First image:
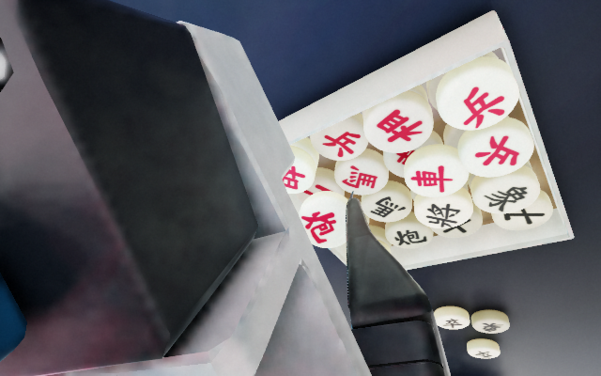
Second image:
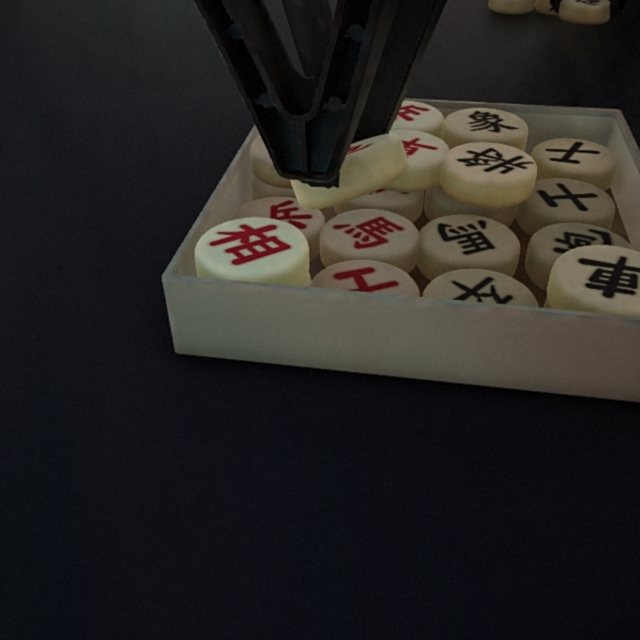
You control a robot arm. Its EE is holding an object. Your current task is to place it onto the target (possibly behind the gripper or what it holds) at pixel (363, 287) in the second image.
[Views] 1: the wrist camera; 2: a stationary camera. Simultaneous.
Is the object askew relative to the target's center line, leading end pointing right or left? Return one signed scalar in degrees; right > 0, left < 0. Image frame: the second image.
20.9
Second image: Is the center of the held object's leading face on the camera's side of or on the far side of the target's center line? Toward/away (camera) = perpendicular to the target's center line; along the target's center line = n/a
far side
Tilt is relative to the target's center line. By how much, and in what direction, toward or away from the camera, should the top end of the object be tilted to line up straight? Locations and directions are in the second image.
18.0° toward the camera
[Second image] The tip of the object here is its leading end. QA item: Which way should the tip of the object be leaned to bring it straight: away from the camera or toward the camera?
The tip should be leaned 18.0° away from the camera.
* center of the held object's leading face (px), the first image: (327, 215)
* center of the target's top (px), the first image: (318, 195)
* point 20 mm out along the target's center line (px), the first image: (313, 226)
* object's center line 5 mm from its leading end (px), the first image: (326, 220)
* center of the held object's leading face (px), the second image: (355, 190)
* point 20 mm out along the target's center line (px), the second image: (366, 211)
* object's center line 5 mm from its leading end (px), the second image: (348, 169)
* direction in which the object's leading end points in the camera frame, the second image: [0.35, 0.89, 0.30]
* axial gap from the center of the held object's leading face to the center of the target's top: 19.4 mm
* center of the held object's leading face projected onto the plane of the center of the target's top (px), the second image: (353, 261)
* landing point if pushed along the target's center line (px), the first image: (331, 185)
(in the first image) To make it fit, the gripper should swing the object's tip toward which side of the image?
Left
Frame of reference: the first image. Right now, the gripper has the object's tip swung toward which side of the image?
Right
